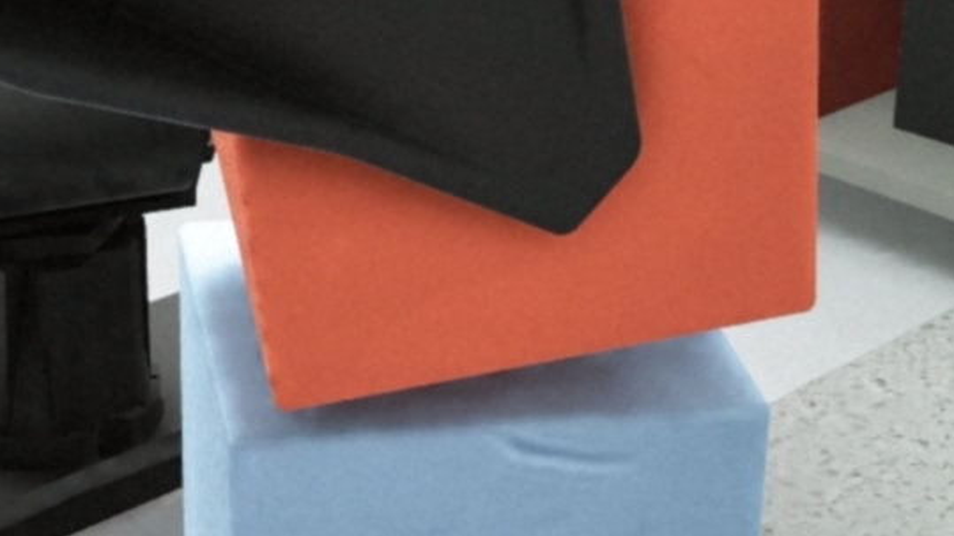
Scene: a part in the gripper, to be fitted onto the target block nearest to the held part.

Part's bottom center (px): (492, 203)
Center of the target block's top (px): (455, 305)
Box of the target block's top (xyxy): [175, 192, 776, 441]
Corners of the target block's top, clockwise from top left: (175, 218), (643, 192), (776, 404), (228, 441)
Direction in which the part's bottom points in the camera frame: [0.10, 0.78, 0.62]
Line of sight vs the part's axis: 52°
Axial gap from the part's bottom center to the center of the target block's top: 14.3 mm
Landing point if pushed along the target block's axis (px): (488, 323)
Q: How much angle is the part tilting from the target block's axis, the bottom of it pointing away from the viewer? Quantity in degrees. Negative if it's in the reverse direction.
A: 15
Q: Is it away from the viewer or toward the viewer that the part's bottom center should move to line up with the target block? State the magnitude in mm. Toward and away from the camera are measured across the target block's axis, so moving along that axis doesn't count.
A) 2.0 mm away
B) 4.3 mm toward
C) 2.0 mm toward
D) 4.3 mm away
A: D
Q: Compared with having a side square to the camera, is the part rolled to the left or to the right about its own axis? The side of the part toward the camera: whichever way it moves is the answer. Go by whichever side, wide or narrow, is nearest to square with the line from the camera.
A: Right
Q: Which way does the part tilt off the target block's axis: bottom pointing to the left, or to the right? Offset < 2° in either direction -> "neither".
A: Right
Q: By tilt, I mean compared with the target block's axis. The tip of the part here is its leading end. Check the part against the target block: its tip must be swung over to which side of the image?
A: Left
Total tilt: 16°
